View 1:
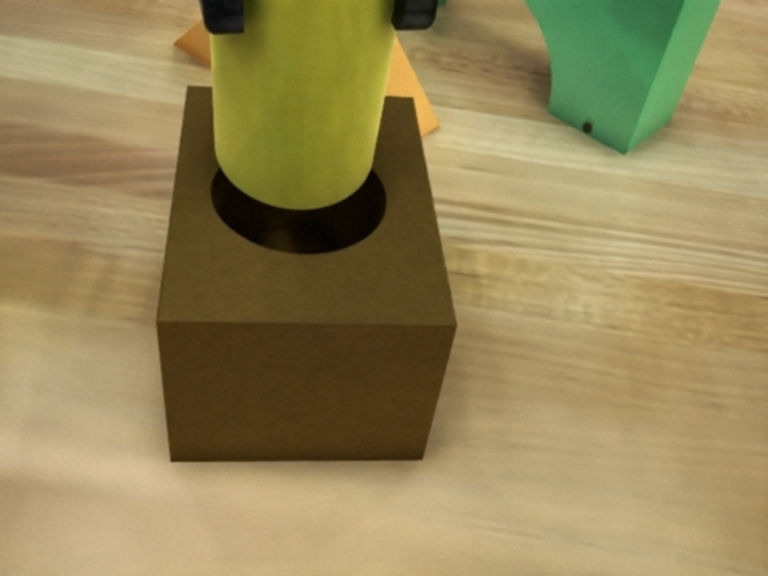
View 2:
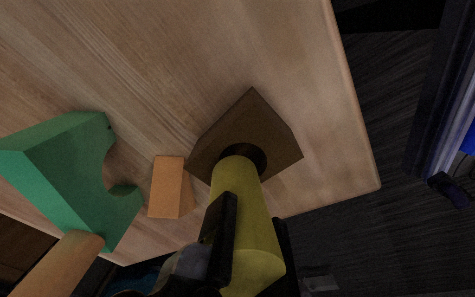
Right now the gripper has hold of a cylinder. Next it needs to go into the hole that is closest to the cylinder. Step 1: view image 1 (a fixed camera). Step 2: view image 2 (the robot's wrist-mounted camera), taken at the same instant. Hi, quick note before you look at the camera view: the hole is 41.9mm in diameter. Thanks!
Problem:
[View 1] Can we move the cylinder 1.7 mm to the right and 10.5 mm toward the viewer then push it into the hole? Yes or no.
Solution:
No. Swing the cylinder's rear end 10.8 degrees away from the viewer, pivoting on its leading end. Then make that move, and slide it straight in.
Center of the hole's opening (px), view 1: [300, 193]
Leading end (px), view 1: [295, 147]
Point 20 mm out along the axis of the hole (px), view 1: [304, 122]
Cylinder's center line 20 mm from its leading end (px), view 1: [301, 85]
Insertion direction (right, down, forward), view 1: [-0.11, 0.70, 0.70]
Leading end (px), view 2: [234, 174]
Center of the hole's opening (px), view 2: [242, 163]
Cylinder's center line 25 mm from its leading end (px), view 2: [236, 195]
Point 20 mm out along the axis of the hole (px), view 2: [241, 180]
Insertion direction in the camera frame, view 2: [0.06, -0.56, 0.83]
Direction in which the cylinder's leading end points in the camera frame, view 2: [-0.06, -0.43, 0.90]
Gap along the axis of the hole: 5.3 mm
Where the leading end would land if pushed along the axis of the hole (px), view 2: [235, 170]
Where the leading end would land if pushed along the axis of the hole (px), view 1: [294, 165]

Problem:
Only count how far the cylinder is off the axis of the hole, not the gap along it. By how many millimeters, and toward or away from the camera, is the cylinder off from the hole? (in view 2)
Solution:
8.7 mm away from the camera.

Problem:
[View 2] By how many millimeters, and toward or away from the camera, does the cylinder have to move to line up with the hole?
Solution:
8.7 mm toward the camera.
